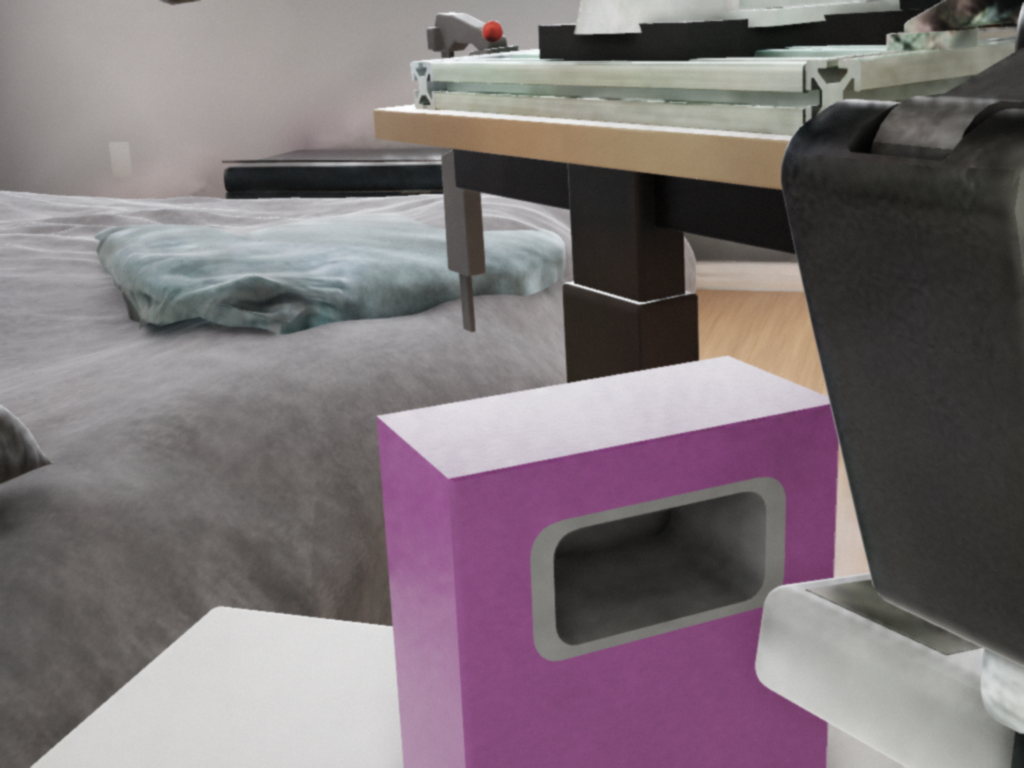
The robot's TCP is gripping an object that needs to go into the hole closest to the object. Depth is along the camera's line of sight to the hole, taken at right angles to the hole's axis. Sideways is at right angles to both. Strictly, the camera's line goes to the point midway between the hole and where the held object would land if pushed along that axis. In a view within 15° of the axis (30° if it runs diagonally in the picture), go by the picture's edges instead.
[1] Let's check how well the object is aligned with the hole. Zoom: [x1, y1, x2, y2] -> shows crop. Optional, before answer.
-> [464, 208, 1024, 768]
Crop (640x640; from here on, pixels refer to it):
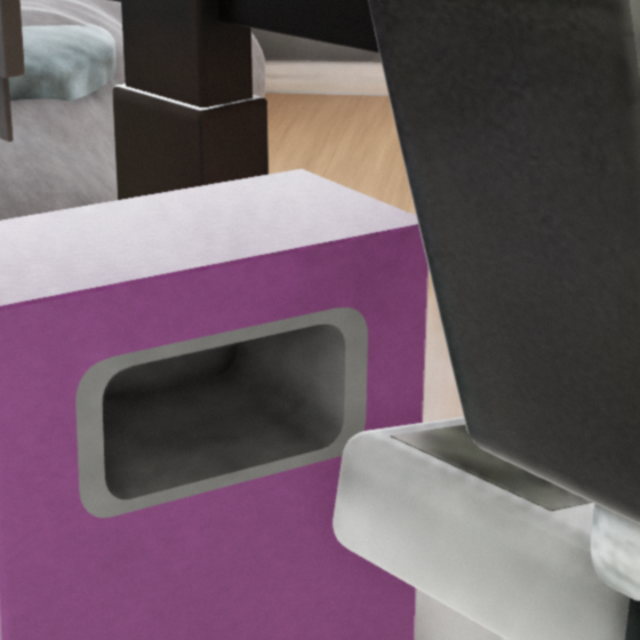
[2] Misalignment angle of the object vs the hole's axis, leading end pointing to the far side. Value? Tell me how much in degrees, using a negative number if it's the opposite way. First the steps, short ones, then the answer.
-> Leading end at [424, 468]
20 mm back along its center line: [530, 518]
If it were straight, that would be at [514, 526]
The difference has a component of 10.3 px to the far side
At about 4.83 px/mm, that's 10.3 / 4.83 = 2.1 mm
Its rear end leans asin(2.1 / 20) = 6° that way, so its leading end points to the near side
So: -6
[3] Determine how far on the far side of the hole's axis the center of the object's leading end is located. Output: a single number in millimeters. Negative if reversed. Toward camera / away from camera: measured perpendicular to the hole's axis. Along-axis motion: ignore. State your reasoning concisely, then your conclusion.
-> Leading end at [424, 468], hole at [228, 409]
Gap along the axis ≈ 32.2 mm
Pushed straight in, it lands at [307, 391]
Its miss has a component of 54.5 px to the far side
Scale that way ≈ 4.54 px/mm
Offset = 54.5 / 4.54 = 12.0 mm
So: 12.0
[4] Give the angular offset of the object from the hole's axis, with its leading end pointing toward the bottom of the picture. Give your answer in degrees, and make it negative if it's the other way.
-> 7
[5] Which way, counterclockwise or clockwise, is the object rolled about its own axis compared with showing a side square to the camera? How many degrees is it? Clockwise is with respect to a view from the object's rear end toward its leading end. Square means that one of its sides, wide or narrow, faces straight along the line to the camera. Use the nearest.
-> 24 deg counterclockwise
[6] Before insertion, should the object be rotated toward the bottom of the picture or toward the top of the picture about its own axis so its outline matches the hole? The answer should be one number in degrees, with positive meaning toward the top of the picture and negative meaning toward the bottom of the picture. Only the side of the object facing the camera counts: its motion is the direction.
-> -10
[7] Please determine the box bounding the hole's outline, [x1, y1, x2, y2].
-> [101, 318, 346, 505]
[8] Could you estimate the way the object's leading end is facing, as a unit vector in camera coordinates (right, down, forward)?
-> [-0.54, -0.21, 0.81]
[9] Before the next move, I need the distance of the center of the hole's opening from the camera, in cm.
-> 24.5 cm
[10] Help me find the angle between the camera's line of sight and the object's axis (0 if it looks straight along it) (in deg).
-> 53
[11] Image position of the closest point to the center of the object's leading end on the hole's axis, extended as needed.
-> [338, 491]
